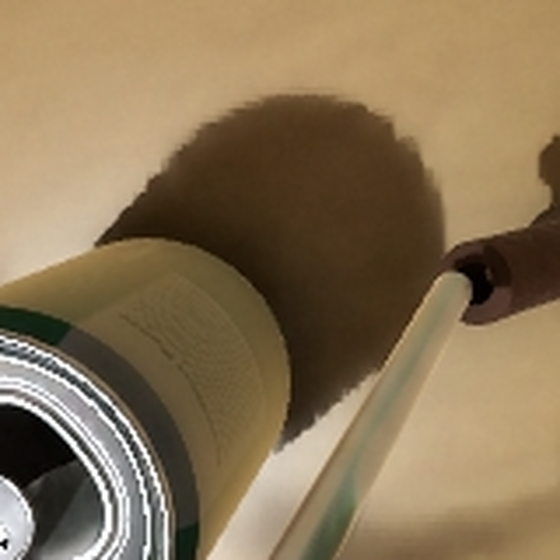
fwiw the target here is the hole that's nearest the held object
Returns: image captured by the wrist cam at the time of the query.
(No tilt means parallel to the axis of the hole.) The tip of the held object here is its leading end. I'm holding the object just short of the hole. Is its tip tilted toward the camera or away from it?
Away from the camera.
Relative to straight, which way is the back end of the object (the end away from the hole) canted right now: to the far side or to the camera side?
Camera side
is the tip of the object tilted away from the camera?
yes
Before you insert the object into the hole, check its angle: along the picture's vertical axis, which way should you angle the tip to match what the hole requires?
Down
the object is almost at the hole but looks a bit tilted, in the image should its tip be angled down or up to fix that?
its tip should be angled down.
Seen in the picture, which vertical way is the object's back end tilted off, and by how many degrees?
Down, 15°
